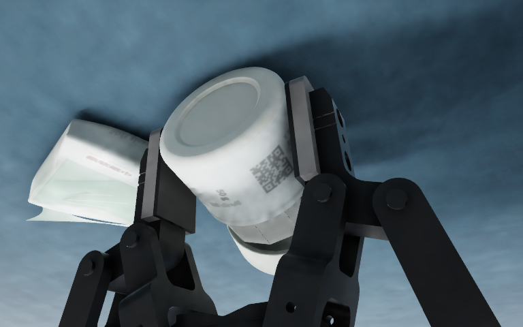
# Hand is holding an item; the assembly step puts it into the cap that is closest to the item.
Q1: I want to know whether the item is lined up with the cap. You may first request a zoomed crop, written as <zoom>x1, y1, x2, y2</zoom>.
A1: <zoom>180, 80, 420, 320</zoom>
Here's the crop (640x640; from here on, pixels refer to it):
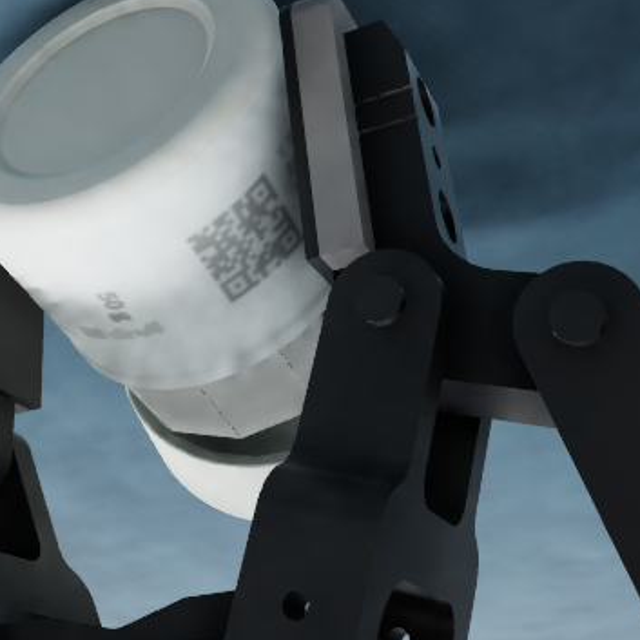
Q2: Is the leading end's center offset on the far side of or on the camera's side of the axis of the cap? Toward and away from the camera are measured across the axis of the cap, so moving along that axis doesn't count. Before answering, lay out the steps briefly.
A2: Leading end at [256, 308], cap at [270, 322]
Gap along the axis ≈ 6.7 mm
Pushed straight in, it lands at [267, 332]
Its miss has a component of 8.2 px towards the camera
Scale that way ≈ 4.91 px/mm
Offset = 8.2 / 4.91 = 1.7 mm
So: camera's side
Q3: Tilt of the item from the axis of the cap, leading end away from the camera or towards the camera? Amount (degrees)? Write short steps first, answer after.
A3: Leading end at [256, 308]
30 mm back along its center line: [166, 179]
If it were straight, that would be at [196, 182]
The difference has a component of 16.9 px away from the camera
At about 4.95 px/mm, that's 16.9 / 4.95 = 3.4 mm
Its tail end leans asin(3.4 / 30) = 7° that way, so its leading end points towards the camera
So: towards, 7°
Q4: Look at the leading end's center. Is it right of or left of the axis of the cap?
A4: left
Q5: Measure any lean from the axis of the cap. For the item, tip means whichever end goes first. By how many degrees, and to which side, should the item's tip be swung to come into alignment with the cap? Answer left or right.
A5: 7 degrees, left
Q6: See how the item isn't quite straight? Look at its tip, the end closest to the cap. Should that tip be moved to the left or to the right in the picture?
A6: Left
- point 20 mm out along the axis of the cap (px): [234, 246]
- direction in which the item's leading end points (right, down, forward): [0.44, 0.64, 0.63]
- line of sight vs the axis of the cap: 38°
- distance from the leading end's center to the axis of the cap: 2.0 mm
